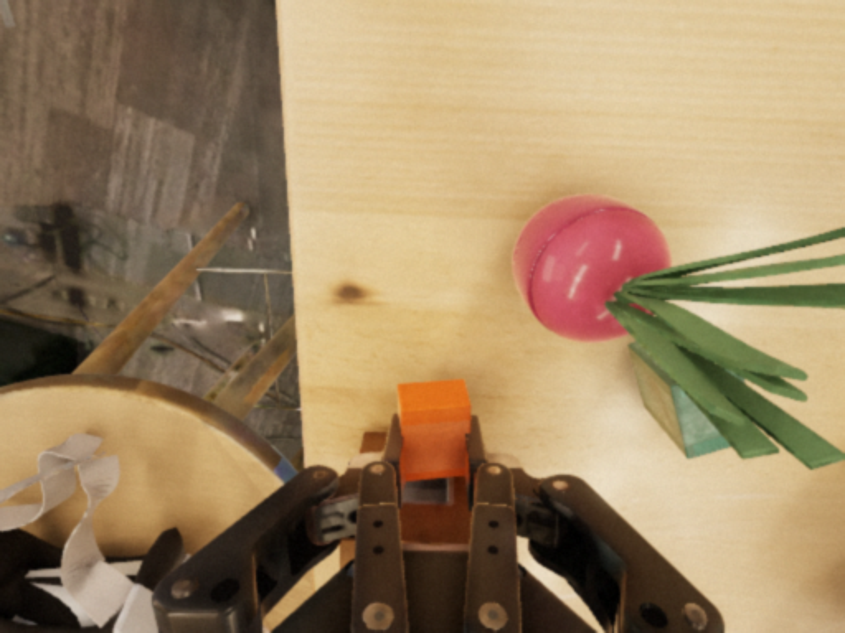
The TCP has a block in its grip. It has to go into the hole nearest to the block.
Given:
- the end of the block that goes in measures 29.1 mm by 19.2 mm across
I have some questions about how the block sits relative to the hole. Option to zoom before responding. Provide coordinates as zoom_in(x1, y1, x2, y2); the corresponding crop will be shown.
zoom_in(290, 330, 520, 560)
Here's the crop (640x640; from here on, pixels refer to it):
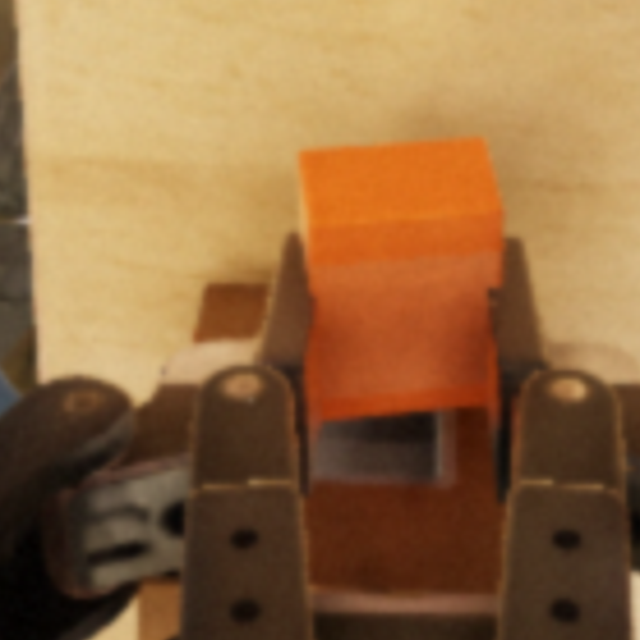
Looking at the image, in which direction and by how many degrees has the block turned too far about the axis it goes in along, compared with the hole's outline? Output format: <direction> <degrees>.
counterclockwise 7
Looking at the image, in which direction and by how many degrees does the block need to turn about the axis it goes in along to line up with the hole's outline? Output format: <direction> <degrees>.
clockwise 7
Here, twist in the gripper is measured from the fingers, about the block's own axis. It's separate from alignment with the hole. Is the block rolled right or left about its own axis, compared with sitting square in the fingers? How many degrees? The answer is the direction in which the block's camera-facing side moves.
8° right
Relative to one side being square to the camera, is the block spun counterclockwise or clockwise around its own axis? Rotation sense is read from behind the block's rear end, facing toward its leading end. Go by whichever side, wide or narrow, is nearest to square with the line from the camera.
counterclockwise
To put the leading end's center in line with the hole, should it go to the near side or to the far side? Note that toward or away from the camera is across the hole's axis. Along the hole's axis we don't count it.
near side
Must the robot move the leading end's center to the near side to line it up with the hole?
yes
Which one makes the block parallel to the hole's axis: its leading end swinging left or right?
left
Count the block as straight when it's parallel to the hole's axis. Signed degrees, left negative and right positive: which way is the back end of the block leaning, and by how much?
-3°
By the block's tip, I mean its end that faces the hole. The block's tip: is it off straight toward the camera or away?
Away, by 6°.
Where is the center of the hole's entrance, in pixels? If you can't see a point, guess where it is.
x=342, y=421
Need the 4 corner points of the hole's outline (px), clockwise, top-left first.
x=247, y=369, x=441, y=379, x=448, y=480, x=231, y=469
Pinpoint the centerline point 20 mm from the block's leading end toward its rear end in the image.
x=402, y=271
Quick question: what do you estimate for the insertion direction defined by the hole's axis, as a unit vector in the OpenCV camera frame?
[-0.05, 0.93, 0.35]
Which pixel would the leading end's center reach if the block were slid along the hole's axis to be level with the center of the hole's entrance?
x=399, y=405
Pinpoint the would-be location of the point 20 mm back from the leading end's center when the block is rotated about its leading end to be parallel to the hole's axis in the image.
x=410, y=263
